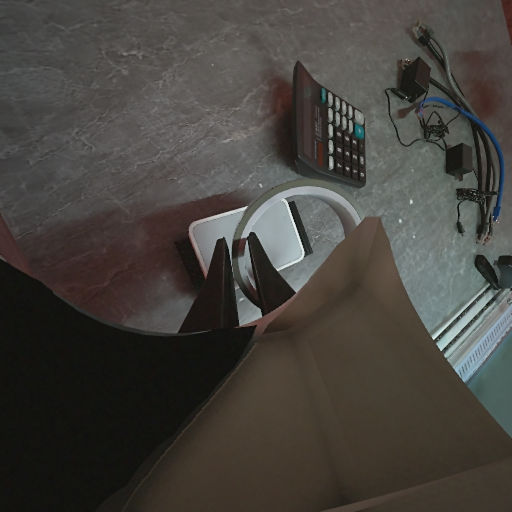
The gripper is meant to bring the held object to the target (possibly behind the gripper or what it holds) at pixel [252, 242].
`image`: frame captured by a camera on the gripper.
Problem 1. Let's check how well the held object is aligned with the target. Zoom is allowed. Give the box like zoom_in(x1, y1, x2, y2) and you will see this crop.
zoom_in(140, 160, 430, 450)
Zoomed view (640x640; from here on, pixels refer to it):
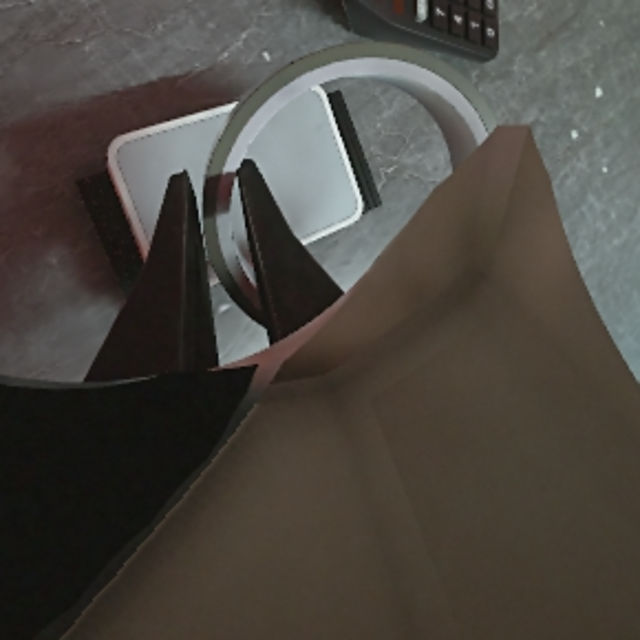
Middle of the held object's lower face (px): (342,198)
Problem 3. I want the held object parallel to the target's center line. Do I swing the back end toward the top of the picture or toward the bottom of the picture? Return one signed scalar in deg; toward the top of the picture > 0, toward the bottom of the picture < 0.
15
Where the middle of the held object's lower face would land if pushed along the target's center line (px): (284,206)
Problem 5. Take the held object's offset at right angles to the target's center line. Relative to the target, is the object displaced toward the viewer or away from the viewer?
Away from the viewer
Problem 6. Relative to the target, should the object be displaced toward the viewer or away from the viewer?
Toward the viewer
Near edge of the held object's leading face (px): (204,220)
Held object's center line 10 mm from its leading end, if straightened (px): (360,196)
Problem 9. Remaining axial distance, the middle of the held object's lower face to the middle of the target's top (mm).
Can't tell exactly from this far: about 34 to 52 mm. A closer look would help.
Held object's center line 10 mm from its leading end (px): (353,206)
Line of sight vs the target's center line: 19°
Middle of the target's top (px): (249,182)
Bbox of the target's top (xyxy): [97, 75, 369, 308]
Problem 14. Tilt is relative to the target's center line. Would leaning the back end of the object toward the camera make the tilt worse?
Yes
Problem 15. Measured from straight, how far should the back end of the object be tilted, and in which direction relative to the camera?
16°, away from the camera
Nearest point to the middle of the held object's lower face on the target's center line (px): (296,166)
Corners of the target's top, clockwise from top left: (97,139), (321,75), (369,217), (163,308)
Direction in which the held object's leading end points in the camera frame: [-0.12, -0.28, 0.95]
